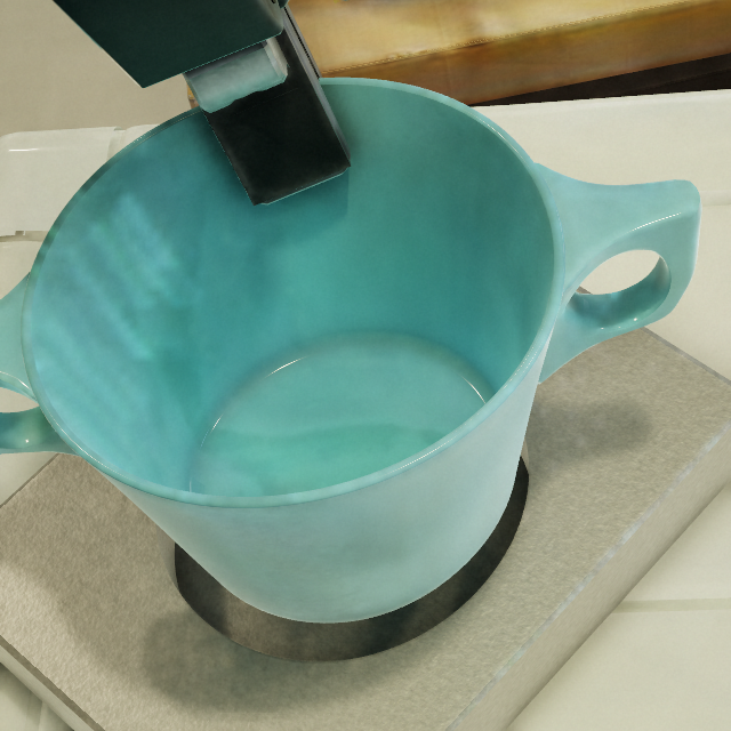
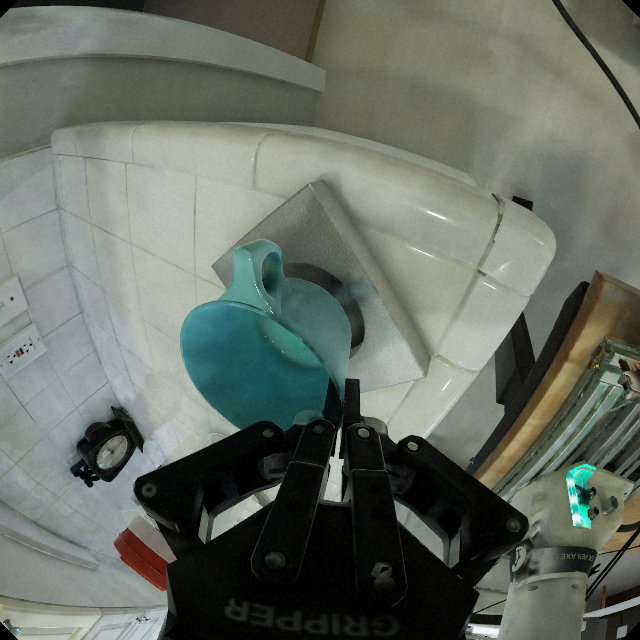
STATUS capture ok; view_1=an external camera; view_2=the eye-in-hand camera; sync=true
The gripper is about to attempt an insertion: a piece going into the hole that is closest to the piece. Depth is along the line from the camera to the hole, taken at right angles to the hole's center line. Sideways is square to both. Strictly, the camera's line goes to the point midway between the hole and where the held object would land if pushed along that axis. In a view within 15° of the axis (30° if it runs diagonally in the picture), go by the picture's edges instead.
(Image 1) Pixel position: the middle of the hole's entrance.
(341, 484)
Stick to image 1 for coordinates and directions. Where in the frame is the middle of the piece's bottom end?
(353, 480)
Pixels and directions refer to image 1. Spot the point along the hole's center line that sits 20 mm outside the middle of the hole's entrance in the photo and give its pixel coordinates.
(326, 433)
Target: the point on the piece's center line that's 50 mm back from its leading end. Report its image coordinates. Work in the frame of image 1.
(309, 323)
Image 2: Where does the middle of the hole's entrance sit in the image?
(308, 318)
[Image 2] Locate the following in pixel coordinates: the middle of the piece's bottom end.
(302, 323)
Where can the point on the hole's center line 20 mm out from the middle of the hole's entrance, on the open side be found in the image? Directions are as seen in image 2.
(293, 333)
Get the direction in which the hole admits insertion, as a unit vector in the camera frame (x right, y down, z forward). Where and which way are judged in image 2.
[0.43, -0.49, 0.76]
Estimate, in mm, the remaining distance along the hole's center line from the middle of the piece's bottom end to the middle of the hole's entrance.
5 mm
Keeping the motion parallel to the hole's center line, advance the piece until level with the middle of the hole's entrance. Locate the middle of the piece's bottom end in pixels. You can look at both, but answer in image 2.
(305, 320)
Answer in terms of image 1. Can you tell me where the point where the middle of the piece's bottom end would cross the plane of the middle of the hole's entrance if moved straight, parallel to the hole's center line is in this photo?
(356, 491)
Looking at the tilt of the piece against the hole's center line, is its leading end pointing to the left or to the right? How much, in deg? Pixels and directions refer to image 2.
Left, 3°
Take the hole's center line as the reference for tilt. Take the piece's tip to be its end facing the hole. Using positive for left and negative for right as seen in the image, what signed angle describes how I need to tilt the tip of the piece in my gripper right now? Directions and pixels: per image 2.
-3°
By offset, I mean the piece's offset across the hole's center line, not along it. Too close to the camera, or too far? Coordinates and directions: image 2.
Too far.
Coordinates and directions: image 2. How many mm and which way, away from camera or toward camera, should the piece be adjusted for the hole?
3 mm toward the camera.
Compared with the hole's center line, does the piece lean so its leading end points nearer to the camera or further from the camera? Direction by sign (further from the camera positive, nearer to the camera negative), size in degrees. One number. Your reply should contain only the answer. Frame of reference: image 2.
2
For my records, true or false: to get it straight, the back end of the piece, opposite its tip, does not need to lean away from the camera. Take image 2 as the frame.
False
